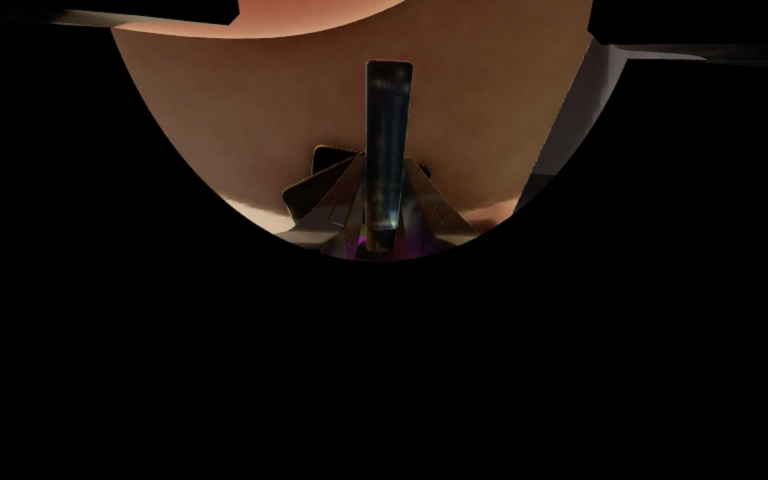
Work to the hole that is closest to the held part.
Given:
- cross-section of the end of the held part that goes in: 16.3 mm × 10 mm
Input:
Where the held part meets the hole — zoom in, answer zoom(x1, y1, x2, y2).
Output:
zoom(300, 160, 450, 310)
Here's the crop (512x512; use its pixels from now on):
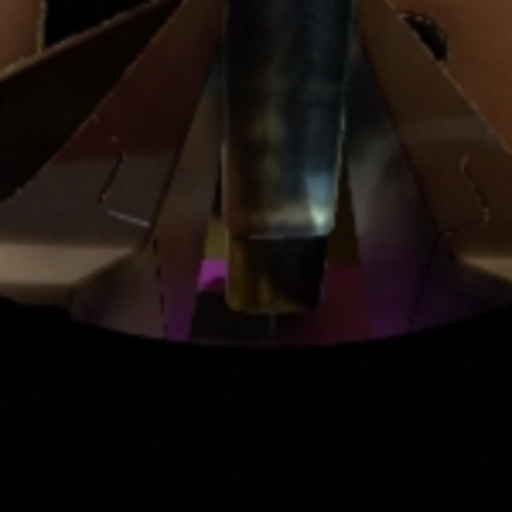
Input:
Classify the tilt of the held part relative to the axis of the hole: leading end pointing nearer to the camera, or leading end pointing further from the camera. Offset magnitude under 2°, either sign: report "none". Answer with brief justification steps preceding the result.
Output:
If it were straight, the held part would be seen about 49° from end-on
It's seen about 50° from end-on
Its tail end leans 50 - 49 = 1° further from the camera, so its leading end points nearer to the camera
Answer: none
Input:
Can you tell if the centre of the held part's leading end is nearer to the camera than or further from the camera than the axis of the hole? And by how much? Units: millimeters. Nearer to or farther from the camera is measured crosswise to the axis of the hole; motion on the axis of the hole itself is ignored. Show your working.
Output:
Leading end at (273, 297), hole at (222, 315)
Gap along the axis ≈ 2.4 mm
Pushed straight in, it lands at (273, 308)
Its miss has a component of 7.9 px further from the camera
Scale that way ≈ 3.89 px/mm
Offset = 7.9 / 3.89 = 2.0 mm
Answer: further, 2.0 mm
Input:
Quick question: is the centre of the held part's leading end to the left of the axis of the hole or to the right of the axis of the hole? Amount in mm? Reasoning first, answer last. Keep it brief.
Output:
Leading end at (273, 297), hole at (222, 315)
Gap along the axis ≈ 2.4 mm
Pushed straight in, it lands at (273, 308)
Its miss has a component of 50.9 px to the right
Scale that way ≈ 5.78 px/mm
Offset = 50.9 / 5.78 = 8.8 mm
Answer: right, 8.8 mm
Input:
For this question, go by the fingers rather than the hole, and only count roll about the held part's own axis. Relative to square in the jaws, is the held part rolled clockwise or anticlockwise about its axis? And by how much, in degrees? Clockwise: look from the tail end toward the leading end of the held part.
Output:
anticlockwise, 3°
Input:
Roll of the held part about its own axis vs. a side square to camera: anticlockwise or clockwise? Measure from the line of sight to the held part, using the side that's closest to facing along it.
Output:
anticlockwise
